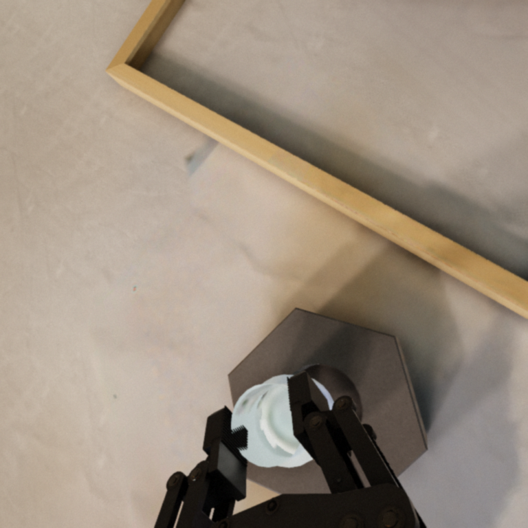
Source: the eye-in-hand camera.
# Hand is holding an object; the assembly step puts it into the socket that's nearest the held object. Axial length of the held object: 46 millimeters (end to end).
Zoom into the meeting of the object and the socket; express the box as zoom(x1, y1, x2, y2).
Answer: zoom(230, 300, 420, 490)
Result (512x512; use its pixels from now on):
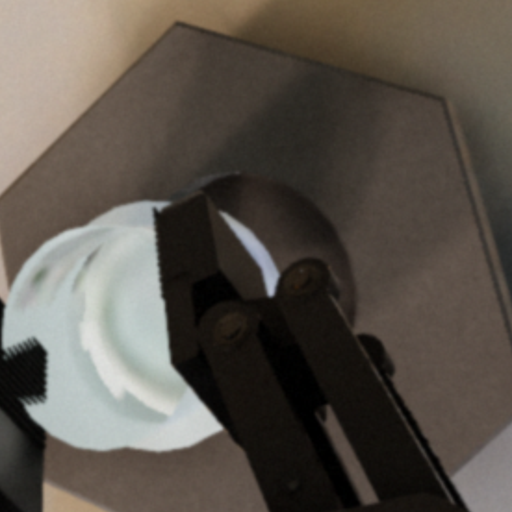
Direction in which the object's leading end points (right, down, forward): [0.35, 0.23, 0.91]
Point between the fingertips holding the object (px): (96, 272)
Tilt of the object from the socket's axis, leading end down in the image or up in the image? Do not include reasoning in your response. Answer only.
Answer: Down
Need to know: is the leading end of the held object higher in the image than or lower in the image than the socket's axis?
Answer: Lower
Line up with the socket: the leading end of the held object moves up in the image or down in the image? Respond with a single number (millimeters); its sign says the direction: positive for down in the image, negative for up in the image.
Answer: -2.9
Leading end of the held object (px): (186, 314)
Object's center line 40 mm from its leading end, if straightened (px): (115, 346)
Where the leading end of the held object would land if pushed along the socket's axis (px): (197, 309)
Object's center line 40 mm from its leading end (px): (109, 336)
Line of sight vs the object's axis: 17°
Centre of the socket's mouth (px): (238, 294)
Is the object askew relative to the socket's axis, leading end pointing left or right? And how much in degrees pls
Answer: Right, 1°
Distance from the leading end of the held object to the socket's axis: 8.1 mm
